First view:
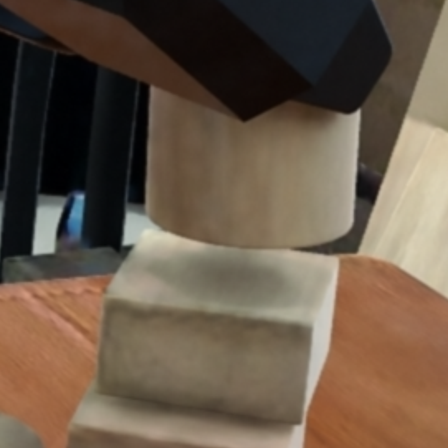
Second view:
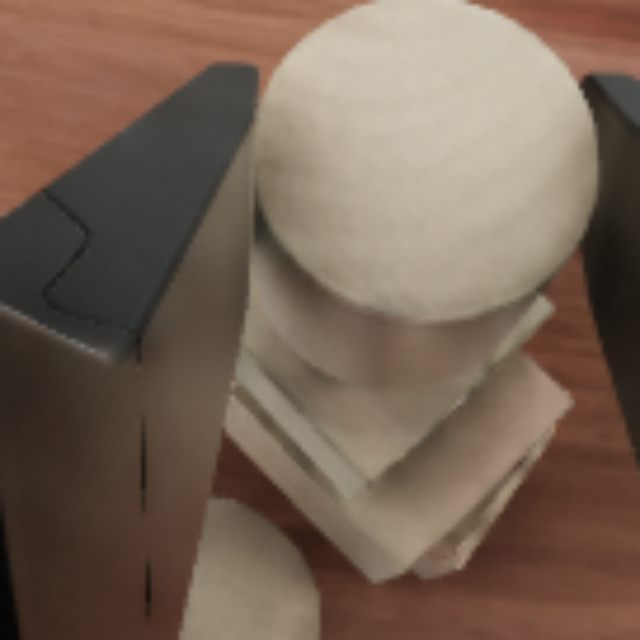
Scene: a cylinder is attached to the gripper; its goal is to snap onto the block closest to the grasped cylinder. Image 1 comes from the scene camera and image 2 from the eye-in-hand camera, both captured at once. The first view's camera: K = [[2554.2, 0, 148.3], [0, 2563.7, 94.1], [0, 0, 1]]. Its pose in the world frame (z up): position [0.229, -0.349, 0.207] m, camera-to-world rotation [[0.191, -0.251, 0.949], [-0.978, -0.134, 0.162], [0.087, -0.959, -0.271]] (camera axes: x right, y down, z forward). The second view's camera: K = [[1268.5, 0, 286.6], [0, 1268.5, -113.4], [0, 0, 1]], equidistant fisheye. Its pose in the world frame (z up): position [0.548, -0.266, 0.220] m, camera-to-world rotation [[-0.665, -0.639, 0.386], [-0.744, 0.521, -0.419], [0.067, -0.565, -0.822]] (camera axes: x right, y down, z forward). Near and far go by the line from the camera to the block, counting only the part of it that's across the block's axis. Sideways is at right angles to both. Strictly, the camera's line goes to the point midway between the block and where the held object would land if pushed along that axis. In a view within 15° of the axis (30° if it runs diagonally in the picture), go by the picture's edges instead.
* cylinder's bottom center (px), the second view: (393, 255)
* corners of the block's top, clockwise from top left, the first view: (143, 226), (340, 255), (314, 324), (101, 292)
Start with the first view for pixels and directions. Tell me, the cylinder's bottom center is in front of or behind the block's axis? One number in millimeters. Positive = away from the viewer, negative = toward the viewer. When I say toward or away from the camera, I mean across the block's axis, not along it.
+0.8
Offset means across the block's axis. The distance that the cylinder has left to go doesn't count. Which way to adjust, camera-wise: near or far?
Near.
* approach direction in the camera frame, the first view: [-0.09, 0.96, 0.27]
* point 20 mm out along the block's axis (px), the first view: (238, 136)
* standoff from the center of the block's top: 8.2 mm
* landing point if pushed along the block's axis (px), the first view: (242, 273)
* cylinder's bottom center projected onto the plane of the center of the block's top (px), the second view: (382, 278)
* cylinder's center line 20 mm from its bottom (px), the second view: (416, 189)
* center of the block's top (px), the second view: (373, 299)
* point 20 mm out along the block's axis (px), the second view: (400, 241)
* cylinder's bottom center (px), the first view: (248, 218)
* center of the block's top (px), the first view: (224, 273)
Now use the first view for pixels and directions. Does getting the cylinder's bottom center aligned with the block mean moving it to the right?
no
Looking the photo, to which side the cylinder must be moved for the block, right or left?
Left
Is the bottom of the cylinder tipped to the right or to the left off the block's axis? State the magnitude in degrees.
2 deg right
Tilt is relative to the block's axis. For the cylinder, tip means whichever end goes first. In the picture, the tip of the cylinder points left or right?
right
